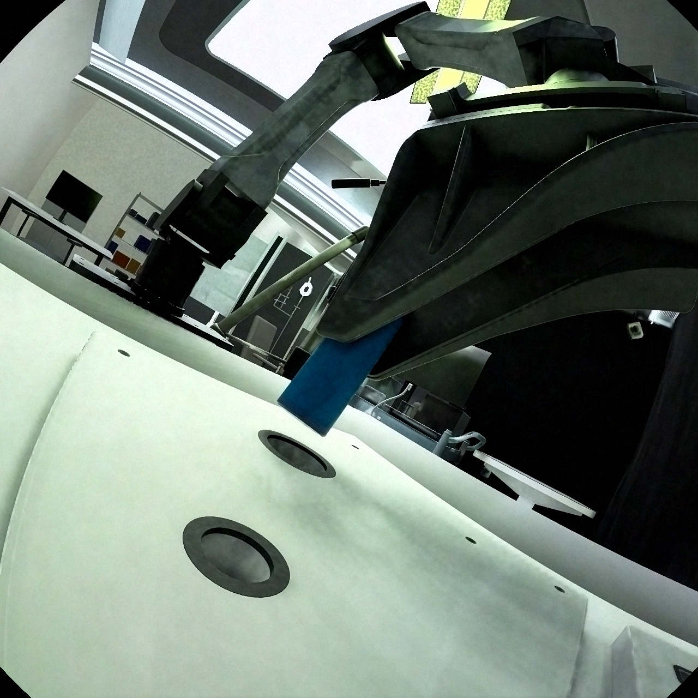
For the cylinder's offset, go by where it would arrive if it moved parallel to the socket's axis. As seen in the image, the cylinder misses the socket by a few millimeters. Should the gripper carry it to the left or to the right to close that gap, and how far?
To the right, 4 mm
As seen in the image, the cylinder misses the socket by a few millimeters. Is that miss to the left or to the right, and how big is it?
To the left, 4 mm
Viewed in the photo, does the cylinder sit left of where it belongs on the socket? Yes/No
Yes
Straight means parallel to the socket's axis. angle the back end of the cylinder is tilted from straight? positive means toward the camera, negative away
-13°
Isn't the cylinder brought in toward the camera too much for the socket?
No
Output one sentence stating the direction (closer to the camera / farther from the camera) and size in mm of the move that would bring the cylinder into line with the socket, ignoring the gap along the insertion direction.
Move it 5 mm closer to the camera.
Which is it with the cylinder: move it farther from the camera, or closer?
Move it closer to the camera, 5 mm.
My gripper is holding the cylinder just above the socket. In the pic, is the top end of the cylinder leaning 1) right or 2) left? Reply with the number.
1
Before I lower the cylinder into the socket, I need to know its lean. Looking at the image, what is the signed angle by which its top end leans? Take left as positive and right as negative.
-7°
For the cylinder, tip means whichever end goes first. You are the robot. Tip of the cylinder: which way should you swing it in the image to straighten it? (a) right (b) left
a
